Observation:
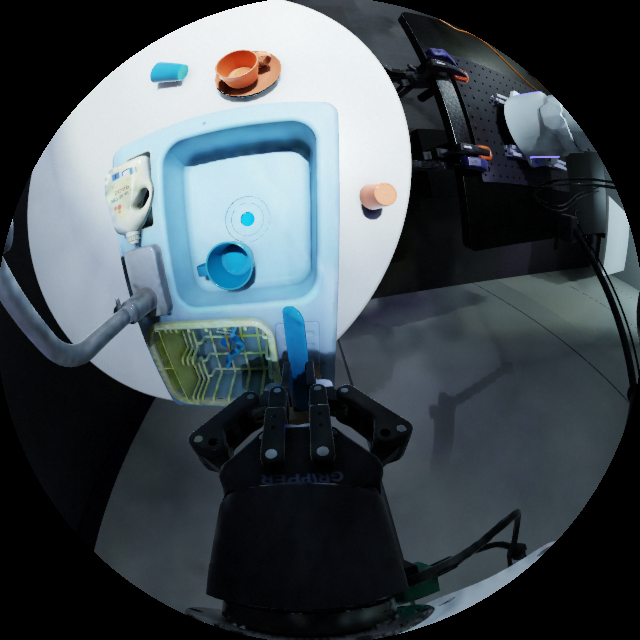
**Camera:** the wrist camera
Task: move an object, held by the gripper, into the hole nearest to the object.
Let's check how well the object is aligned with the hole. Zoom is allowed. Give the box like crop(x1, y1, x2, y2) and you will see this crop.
crop(240, 350, 340, 450)
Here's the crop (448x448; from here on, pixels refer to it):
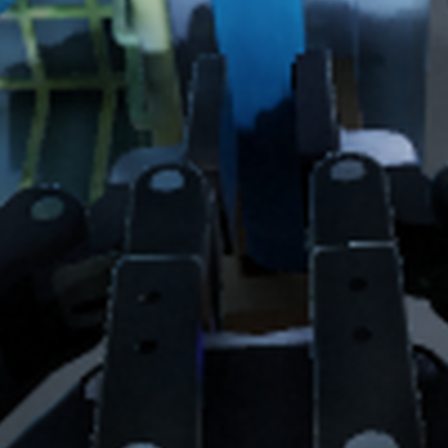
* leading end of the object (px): [283, 268]
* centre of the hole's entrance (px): [282, 263]
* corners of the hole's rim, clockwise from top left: [238, 254], [324, 248], [326, 270], [238, 277]
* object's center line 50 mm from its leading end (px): [258, 74]
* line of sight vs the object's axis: 50°
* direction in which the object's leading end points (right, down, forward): [0.06, 0.95, 0.30]
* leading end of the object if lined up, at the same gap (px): [280, 255]
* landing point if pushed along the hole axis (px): [284, 276]
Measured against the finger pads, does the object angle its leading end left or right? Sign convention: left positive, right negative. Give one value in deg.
-1
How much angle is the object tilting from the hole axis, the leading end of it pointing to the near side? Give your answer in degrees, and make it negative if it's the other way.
9
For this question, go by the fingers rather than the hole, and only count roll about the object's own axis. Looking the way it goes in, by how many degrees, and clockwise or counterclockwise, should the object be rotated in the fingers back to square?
It should be rotated 17° counterclockwise back to square.
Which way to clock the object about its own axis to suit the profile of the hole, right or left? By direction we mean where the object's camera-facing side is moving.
right
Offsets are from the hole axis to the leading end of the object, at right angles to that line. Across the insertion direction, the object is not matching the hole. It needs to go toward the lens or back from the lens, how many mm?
Back from the lens, 4.0 mm.
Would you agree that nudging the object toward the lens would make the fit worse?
Yes
